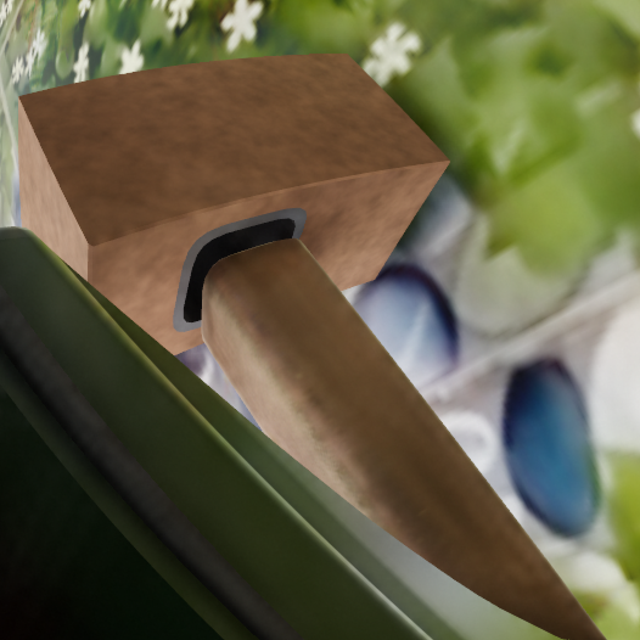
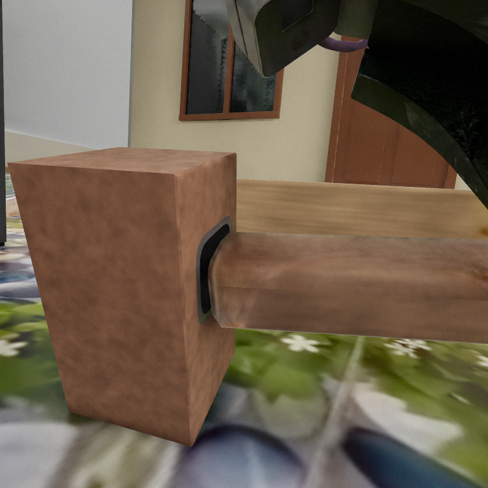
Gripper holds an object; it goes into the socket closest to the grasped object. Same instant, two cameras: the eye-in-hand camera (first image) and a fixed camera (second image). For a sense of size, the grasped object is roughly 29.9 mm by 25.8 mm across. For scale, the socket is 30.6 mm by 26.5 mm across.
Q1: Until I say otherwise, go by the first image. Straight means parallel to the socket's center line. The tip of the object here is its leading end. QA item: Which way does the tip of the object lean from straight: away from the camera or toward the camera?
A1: The tip leans 7° away from the camera.

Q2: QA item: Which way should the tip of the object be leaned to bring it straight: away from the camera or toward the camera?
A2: The tip should be leaned 7° toward the camera.

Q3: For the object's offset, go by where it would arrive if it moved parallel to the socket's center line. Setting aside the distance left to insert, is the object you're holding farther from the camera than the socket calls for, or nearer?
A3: Farther

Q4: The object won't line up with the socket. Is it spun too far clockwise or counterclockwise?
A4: It's spun 5° too far counterclockwise.
